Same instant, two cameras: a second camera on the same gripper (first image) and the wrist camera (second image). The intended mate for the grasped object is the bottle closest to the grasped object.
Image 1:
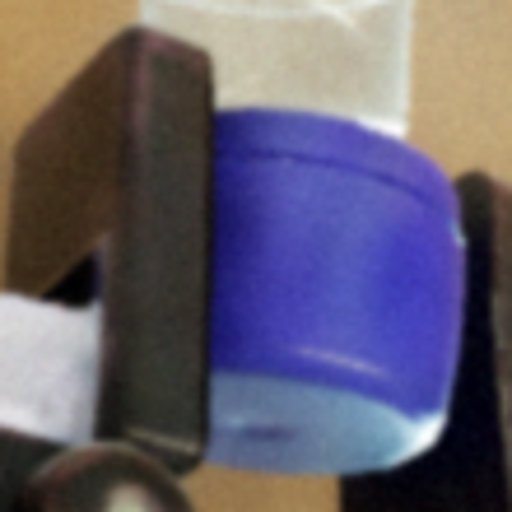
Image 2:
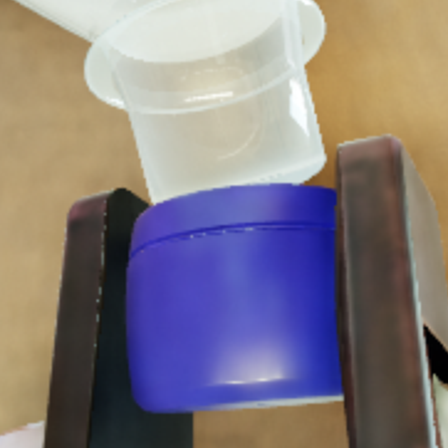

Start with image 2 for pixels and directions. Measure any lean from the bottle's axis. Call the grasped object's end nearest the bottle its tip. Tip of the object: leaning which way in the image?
Right
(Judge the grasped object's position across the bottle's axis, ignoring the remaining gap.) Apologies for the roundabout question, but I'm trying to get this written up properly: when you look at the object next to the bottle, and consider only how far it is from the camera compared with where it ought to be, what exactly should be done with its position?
Move it farther from the camera
